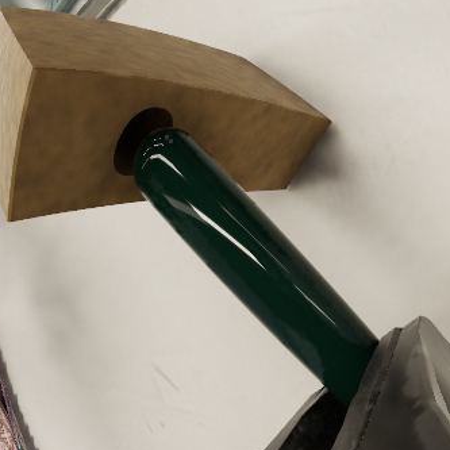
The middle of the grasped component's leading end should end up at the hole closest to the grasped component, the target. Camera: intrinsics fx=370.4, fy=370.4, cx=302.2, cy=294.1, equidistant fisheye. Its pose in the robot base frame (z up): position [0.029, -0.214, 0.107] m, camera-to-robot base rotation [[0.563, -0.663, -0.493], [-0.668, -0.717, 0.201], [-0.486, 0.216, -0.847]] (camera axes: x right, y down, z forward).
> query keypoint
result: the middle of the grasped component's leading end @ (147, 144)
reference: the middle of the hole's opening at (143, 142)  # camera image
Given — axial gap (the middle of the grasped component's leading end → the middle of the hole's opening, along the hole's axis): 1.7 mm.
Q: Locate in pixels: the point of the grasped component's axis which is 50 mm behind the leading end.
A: (334, 346)
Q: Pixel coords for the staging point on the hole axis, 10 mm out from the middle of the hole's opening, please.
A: (168, 171)
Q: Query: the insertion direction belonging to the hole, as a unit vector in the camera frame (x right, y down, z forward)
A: [-0.67, -0.72, 0.20]
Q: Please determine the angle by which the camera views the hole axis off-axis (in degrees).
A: 44.4°
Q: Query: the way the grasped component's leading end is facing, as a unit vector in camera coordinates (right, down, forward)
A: [-0.68, -0.73, 0.01]
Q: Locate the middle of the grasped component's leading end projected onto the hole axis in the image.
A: (147, 147)
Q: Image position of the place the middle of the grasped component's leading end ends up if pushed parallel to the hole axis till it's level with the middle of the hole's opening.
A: (143, 139)
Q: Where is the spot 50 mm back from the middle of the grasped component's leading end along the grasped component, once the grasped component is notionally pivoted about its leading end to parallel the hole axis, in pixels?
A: (335, 351)
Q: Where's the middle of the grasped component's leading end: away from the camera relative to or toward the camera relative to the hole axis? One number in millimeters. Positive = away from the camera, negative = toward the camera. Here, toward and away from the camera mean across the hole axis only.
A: -0.6
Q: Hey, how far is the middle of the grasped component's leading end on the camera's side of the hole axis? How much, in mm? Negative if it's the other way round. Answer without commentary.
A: 0.6
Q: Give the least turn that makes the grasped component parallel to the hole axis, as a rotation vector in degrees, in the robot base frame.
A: [-10, 0, 5]
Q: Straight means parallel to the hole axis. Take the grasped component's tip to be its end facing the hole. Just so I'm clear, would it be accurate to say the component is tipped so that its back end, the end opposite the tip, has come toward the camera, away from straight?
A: No
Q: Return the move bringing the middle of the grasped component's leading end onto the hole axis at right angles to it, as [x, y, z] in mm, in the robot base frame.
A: [-0.6, 0.0, -0.3]
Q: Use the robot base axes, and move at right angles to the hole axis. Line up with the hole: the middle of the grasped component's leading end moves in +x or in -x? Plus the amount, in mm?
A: -x, 0.6 mm
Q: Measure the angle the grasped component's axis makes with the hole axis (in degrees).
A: 11.0°
